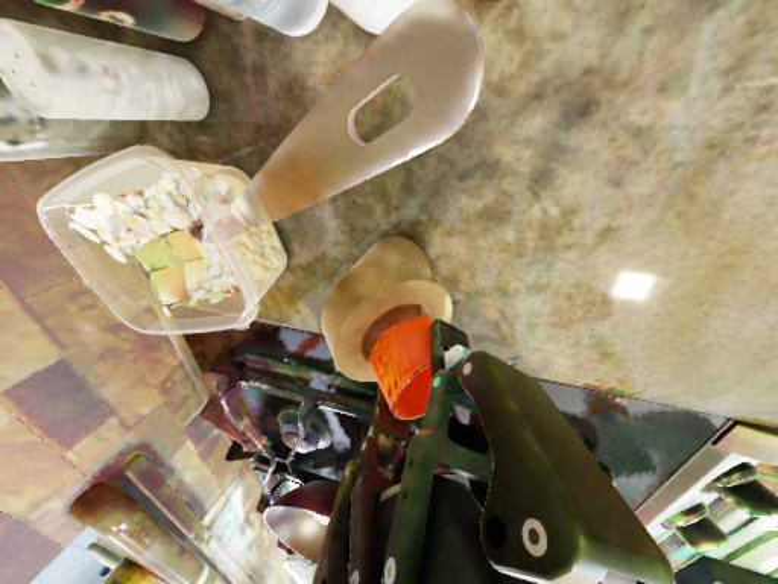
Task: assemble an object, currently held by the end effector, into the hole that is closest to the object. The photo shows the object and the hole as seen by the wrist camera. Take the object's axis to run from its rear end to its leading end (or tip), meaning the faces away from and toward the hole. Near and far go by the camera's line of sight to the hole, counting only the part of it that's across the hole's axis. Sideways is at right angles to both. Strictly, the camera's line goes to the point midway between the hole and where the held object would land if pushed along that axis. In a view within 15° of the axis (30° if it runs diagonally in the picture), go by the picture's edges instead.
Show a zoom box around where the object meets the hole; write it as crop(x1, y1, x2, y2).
crop(310, 290, 470, 450)
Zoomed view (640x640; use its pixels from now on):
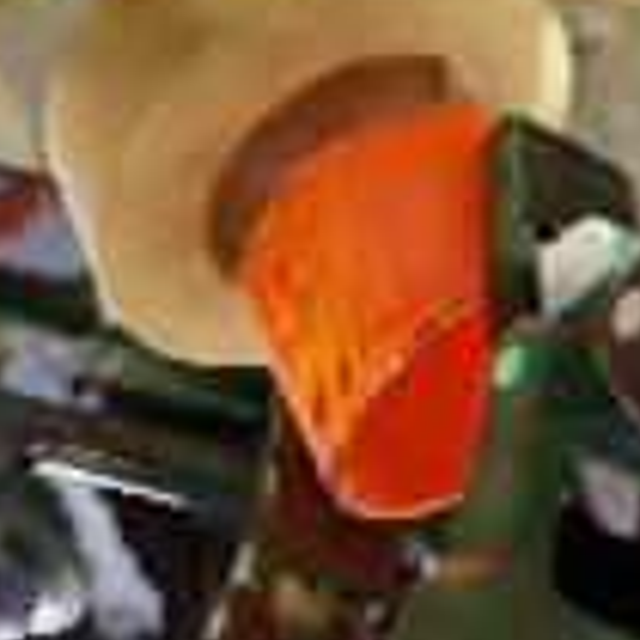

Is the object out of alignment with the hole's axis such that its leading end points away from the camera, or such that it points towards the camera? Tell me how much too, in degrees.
towards, 1 degree

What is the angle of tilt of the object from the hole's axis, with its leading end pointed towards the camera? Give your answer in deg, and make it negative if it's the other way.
1
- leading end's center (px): (377, 222)
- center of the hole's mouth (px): (354, 183)
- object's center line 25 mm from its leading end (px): (462, 342)
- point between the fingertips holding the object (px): (441, 251)
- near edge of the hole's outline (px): (291, 93)
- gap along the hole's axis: 6.7 mm
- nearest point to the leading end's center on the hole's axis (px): (373, 210)
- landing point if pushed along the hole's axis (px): (358, 194)
